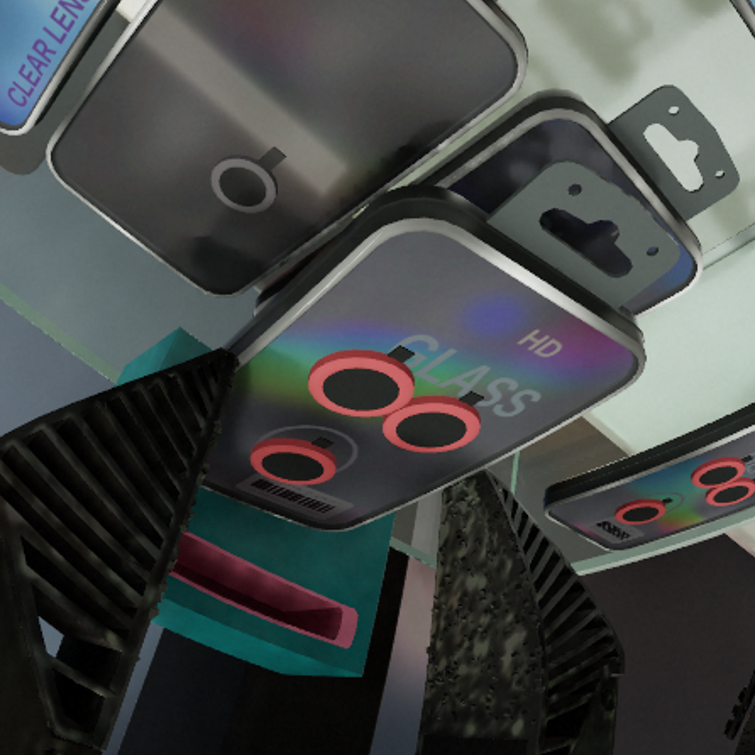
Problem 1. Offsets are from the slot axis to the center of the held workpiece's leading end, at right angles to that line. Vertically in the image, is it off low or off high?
High
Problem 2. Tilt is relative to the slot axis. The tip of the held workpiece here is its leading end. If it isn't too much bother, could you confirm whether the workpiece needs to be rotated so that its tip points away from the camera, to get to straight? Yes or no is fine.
No
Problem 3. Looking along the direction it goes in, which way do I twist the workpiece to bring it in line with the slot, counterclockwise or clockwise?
Twist it 5.0° clockwise.
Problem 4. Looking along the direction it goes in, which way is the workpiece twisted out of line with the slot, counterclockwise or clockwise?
It's twisted 5.0° counterclockwise out of line.
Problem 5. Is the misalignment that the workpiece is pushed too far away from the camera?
No
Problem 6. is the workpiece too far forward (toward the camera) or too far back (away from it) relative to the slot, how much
too far forward, 12 mm
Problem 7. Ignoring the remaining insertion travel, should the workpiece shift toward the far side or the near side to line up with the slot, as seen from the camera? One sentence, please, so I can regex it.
It should shift toward the far side.
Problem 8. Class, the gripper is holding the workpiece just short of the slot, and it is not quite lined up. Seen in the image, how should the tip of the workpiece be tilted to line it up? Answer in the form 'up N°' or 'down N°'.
up 6.6°
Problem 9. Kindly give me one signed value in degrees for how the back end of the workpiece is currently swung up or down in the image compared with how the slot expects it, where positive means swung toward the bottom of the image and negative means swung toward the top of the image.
-6.6°
